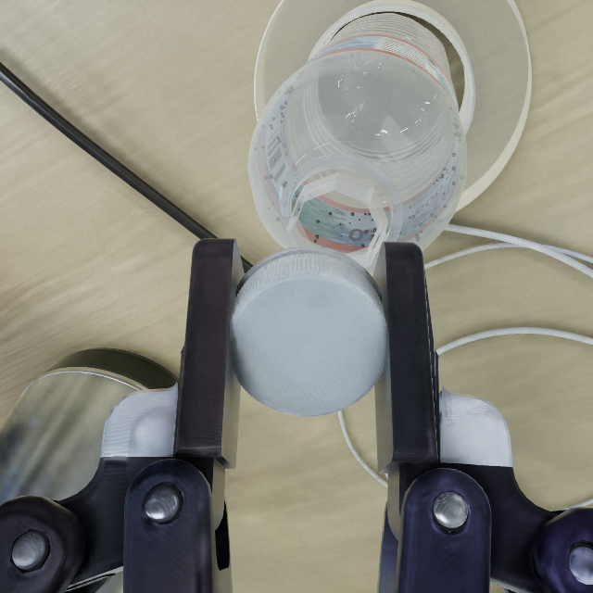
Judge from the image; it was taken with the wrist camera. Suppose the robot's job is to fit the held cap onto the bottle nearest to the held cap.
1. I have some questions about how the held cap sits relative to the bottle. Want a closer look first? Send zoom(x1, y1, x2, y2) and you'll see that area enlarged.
zoom(110, 160, 450, 500)
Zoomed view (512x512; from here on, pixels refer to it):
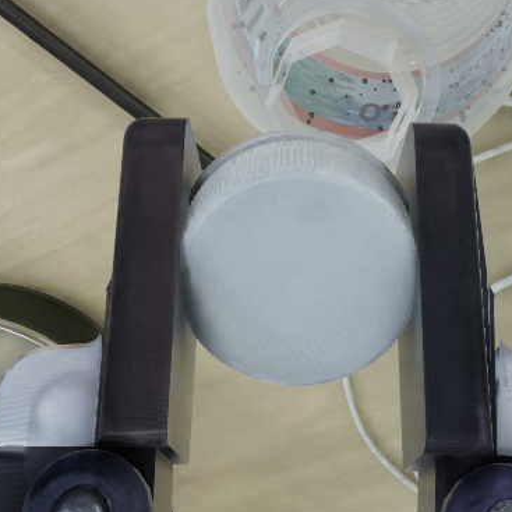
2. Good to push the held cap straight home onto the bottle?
No. Swing the held cap's tail end 7° left and 11° away from the camera, pivoting on its leading end. Shift the held cap 0.0024 m toward the camera. Then guide it straight on.
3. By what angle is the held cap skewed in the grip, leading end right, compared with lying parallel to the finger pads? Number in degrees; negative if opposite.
0
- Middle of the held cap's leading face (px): (296, 239)
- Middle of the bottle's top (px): (338, 108)
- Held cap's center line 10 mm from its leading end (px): (296, 276)
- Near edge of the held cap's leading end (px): (328, 131)
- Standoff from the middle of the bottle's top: 0.0346 m
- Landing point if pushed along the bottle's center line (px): (334, 122)
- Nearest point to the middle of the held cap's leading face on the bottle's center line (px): (301, 223)
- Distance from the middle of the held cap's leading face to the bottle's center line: 0.0024 m
